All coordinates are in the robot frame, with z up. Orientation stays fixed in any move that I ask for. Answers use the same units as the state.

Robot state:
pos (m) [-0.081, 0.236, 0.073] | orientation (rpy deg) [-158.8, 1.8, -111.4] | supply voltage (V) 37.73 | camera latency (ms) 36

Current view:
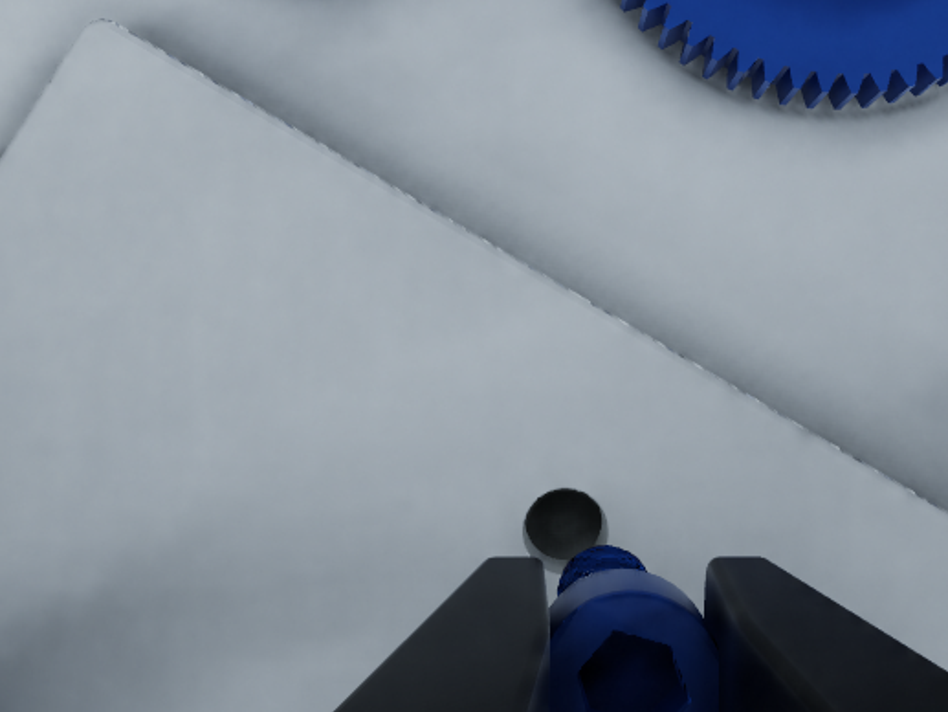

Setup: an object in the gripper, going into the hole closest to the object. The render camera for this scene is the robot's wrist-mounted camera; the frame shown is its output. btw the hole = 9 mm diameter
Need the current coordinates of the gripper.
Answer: [-0.081, 0.236, 0.073]
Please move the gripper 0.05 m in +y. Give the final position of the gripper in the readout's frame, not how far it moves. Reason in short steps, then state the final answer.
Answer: Now at [-0.081, 0.236, 0.073]
Move by [0.000, 0.050, 0.000]
x: -0.081 + 0.000 = -0.081
y: 0.236 + 0.050 = 0.286
z: 0.073 + 0.000 = 0.073
Answer: [-0.081, 0.286, 0.073]
